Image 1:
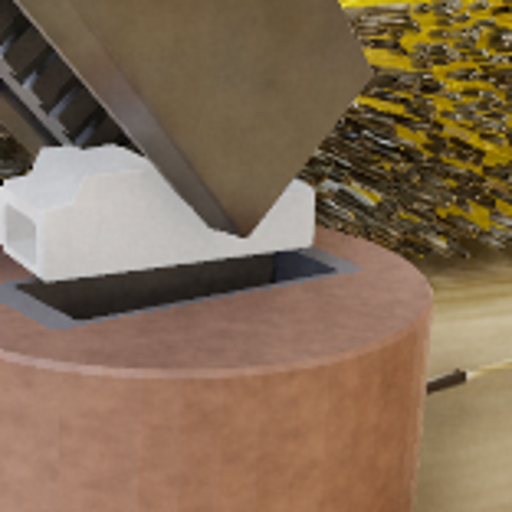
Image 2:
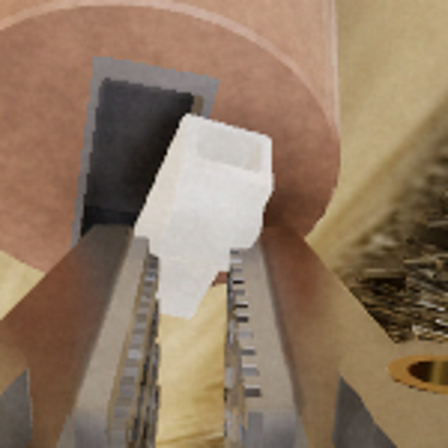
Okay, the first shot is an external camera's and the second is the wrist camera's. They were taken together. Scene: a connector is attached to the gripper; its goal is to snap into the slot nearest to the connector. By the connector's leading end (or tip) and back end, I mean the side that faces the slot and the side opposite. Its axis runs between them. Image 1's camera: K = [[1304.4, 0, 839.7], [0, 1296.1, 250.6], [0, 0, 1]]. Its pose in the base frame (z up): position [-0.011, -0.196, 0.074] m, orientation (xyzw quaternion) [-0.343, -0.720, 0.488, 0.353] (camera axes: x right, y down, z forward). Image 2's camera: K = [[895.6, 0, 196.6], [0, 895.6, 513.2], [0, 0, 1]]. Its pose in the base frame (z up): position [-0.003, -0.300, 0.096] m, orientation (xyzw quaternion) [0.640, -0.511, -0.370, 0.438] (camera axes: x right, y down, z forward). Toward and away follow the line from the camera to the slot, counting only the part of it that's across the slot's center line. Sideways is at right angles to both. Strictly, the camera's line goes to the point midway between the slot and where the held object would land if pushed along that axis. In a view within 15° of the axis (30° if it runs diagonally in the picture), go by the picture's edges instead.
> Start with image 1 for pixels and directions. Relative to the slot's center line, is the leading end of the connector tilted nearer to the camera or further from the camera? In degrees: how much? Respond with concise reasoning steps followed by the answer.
Leading end at [166, 249]
10 mm back along its center line: [167, 155]
If it were straight, that would be at [169, 155]
The difference has a component of 0.1 px nearer to the camera
At about 2.59 px/mm, that's 0.1 / 2.59 = 0.0 mm
Its back end leans asin(0.0 / 10) = 0° that way
Final answer: 0°
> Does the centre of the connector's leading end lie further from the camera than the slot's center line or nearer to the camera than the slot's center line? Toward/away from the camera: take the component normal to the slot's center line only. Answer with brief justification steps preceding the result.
Image 1: leading end at [166, 249], slot at [187, 277]
Image 2: leading end at [188, 204], slot at [134, 179]
Let g be the gap along the axis, d the offset away from image 1's camera, and s the offset to the right in image 1
s ≈ -2.0 mm
In image 1 it looks 2.8 mm out along the axis: 0.94 g + 0.34 d = 2.8
In image 2 it looks 6.5 mm across the axis (right is positive): 0.78 d - 0.63 s = 6.5
Solving: g = 0.5 mm, d = 6.7 mm
Final answer: further
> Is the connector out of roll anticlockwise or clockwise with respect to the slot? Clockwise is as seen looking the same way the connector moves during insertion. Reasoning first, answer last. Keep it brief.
Across its leading end, its midline runs from [21, 267] to [290, 234]
Matched to the slot, that would run from [29, 273] to [281, 230]
So it's rolled about 7° clockwise
Final answer: clockwise
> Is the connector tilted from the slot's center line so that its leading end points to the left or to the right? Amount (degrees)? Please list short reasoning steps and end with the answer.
Leading end at [166, 249]
10 mm back along its center line: [167, 155]
If it were straight, that would be at [169, 155]
The difference has a component of 2.0 px to the left
At about 11.29 px/mm, that's 2.0 / 11.29 = 0.2 mm
Its back end leans asin(0.2 / 10) = 1° that way, so its leading end points to the right
Final answer: 1° right
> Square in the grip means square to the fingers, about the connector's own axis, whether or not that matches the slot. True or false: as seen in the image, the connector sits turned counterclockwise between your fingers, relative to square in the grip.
False
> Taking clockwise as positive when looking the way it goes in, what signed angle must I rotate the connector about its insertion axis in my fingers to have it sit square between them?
-19°
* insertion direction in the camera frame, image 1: [-0.17, 0.95, 0.27]
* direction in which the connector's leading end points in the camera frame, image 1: [-0.16, 0.95, 0.28]
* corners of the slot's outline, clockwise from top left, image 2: [101, 77], [205, 96], [160, 257], [78, 245]
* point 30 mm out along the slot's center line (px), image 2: [120, 415]
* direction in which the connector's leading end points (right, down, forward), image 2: [0.02, -0.93, 0.35]
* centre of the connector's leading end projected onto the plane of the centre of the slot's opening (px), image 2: [188, 200]
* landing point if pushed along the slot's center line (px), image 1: [166, 255]
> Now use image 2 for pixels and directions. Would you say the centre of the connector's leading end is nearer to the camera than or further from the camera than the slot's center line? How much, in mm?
2.9 mm further
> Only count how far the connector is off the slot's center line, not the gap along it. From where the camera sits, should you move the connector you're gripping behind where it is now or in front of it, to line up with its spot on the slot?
In front
